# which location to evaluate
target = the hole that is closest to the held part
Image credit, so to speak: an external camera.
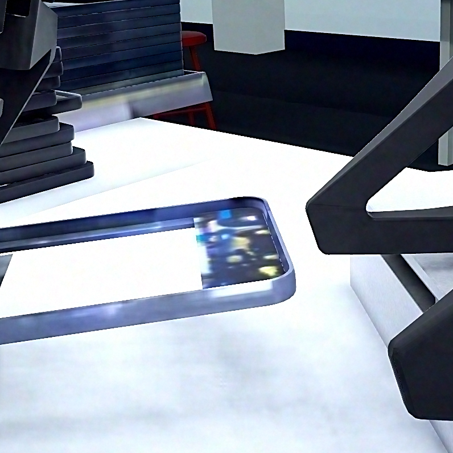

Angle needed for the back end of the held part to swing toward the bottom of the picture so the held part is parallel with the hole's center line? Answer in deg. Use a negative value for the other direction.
-3
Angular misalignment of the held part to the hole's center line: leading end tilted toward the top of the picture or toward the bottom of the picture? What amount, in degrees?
3° up
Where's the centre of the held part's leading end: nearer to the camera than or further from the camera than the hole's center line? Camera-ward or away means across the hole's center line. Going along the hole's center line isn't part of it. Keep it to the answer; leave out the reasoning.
further
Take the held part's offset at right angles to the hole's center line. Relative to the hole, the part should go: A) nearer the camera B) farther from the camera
A
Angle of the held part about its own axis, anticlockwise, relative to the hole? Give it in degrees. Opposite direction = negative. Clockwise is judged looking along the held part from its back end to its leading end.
0
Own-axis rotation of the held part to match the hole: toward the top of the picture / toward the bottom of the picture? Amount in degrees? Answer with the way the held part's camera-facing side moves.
0°
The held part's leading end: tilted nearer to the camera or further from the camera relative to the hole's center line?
nearer
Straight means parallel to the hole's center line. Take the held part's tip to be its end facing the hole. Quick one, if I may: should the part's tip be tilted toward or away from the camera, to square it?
Away
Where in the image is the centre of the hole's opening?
(392,257)
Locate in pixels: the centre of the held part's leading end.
(280,239)
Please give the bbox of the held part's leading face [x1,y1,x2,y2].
[266, 196, 299, 294]
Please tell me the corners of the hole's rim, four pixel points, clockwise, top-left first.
(360,204), (435,298), (435,328), (360,228)
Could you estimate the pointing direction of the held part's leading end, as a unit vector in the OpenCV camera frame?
[0.98, -0.13, 0.12]
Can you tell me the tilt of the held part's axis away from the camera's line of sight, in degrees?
85
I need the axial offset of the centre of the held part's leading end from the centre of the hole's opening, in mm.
32
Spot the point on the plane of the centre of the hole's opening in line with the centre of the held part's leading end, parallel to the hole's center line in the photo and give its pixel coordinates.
(382,230)
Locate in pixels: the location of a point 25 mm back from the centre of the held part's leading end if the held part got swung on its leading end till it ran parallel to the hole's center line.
(199,247)
